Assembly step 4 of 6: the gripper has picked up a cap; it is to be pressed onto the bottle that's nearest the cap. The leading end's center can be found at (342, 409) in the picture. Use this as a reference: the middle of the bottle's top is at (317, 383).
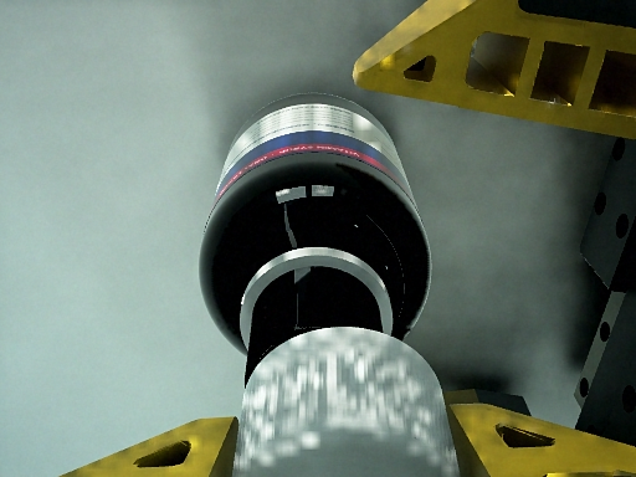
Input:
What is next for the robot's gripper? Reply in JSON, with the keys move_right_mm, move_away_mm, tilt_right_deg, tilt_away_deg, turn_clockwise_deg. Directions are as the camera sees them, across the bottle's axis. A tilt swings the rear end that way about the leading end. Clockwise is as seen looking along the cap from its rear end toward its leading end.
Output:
{"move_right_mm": -3.5, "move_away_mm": 5.9, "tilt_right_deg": 1, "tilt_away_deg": -1, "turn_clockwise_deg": 0}

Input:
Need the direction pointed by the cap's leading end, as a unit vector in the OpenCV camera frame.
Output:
[0.01, -0.44, 0.90]

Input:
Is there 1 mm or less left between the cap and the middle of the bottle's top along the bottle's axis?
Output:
no

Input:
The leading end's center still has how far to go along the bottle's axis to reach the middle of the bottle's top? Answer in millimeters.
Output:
14 mm

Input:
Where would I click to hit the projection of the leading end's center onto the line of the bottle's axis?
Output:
(319, 444)

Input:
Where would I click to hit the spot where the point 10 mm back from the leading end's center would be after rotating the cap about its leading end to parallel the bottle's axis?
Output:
(346, 461)

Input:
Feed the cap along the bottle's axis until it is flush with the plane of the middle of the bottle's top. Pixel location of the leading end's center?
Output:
(338, 351)

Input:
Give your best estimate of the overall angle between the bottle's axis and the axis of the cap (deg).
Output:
2 degrees
